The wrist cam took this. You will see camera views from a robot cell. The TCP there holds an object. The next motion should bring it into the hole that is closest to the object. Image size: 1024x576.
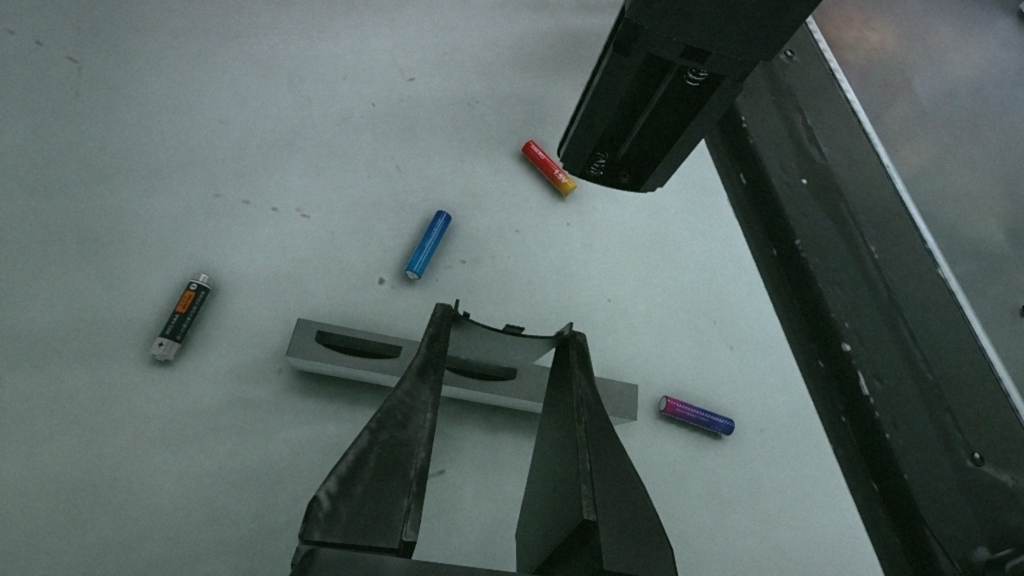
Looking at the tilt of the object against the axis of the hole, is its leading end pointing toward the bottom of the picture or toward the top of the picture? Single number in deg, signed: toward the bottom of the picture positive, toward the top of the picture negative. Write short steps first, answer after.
Leading end at [489, 354]
50 mm back along its center line: [510, 327]
If it were straight, that would be at [517, 319]
The difference has a component of 8.1 px toward the bottom of the picture
At about 2.92 px/mm, that's 8.1 / 2.92 = 2.8 mm
Its upper end leans asin(2.8 / 50) = 3° that way, so its leading end points toward the top of the picture
Final answer: -3

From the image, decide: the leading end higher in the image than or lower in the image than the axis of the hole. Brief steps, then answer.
Leading end at [489, 354], hole at [476, 370]
Gap along the axis ≈ 29.9 mm
Pushed straight in, it lands at [478, 368]
Its miss has a component of 1.6 px toward the top of the picture
Scale that way ≈ 2.07 px/mm
Offset = 1.6 / 2.07 = 0.8 mm
Final answer: higher

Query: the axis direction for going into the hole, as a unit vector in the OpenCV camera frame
[-0.23, 0.35, 0.91]

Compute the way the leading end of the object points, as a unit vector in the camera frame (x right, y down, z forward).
[-0.18, 0.30, 0.94]

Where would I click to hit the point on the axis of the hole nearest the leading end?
[488, 356]
